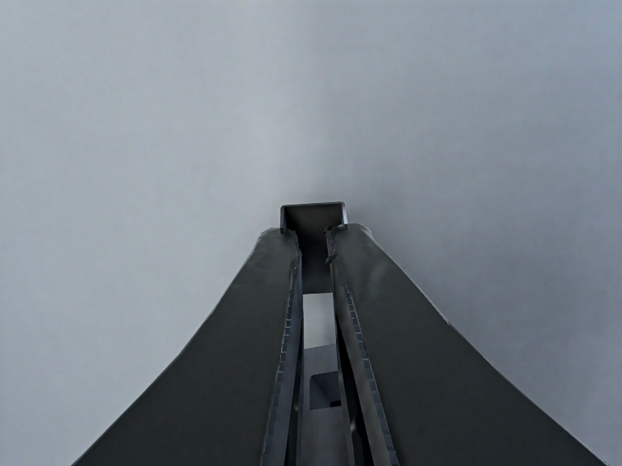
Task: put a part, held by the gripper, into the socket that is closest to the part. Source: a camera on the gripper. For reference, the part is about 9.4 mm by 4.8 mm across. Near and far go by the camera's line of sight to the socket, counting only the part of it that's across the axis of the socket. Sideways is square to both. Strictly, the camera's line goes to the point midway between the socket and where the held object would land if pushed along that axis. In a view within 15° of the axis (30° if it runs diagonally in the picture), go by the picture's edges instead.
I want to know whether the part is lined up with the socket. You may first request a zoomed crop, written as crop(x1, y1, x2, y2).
crop(160, 140, 470, 450)
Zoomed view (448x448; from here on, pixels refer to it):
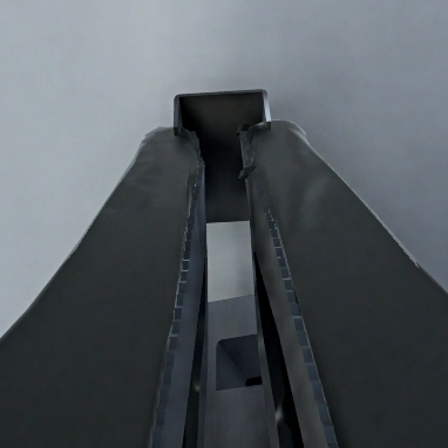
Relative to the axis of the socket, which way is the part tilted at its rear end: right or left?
Right
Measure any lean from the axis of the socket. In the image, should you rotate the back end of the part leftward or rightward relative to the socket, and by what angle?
Leftward, 15°
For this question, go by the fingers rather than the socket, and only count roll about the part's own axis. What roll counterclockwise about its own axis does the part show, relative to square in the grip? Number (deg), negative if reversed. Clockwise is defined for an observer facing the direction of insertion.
0
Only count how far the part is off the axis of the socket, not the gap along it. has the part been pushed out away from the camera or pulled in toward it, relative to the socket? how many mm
pushed out away from the camera, 7.8 mm
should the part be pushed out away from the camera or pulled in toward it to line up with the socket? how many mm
pulled in toward the camera, 7.8 mm
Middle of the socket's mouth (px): (258,358)
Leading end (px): (229,235)
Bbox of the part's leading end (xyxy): [191, 217, 270, 253]
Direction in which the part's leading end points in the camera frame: [0.05, 0.71, 0.70]
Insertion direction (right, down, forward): [0.33, 0.66, 0.67]
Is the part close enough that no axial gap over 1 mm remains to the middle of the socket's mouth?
No
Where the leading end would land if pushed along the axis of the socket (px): (263,292)
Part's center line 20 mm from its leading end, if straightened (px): (166,124)
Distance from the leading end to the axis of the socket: 9.3 mm
